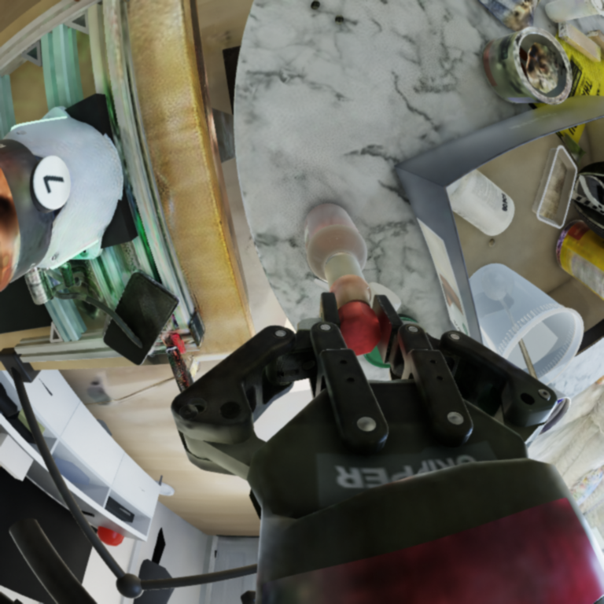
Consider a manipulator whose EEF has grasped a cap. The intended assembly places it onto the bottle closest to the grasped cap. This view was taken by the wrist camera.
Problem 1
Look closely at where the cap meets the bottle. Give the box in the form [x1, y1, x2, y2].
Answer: [310, 260, 410, 360]
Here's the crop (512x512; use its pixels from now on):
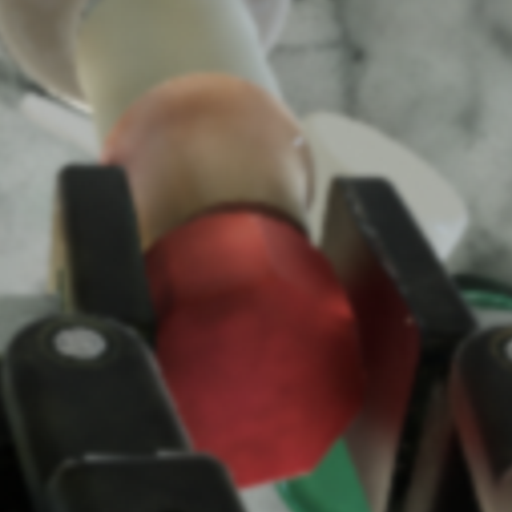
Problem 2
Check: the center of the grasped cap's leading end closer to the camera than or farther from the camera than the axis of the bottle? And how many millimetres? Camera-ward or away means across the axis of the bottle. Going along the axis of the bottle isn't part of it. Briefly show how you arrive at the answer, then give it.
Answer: Leading end at (226, 317), bottle at (234, 271)
Gap along the axis ≈ 7.7 mm
Pushed straight on, it lands at (215, 277)
Its miss has a component of 0.2 px farther from the camera
Scale that way ≈ 7.56 px/mm
Offset = 0.2 / 7.56 = 0.0 mm
So: 0.0 mm
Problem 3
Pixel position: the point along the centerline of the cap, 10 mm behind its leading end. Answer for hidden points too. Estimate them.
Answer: (240, 367)
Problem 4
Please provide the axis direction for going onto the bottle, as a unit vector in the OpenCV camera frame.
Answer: [-0.01, -0.51, 0.86]
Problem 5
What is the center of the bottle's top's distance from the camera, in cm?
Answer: 17.2 cm
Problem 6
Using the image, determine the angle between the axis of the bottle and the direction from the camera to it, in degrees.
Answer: 34°
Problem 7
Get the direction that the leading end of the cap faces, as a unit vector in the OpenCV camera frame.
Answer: [0.01, -0.44, 0.90]
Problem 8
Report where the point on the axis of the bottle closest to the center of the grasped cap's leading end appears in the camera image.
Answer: (246, 311)
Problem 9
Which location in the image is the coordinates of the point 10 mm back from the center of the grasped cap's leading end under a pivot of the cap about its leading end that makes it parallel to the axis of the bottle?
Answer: (241, 374)
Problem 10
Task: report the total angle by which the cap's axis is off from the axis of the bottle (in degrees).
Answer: 5°
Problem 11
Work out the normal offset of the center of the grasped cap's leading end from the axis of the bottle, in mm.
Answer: 2.2 mm
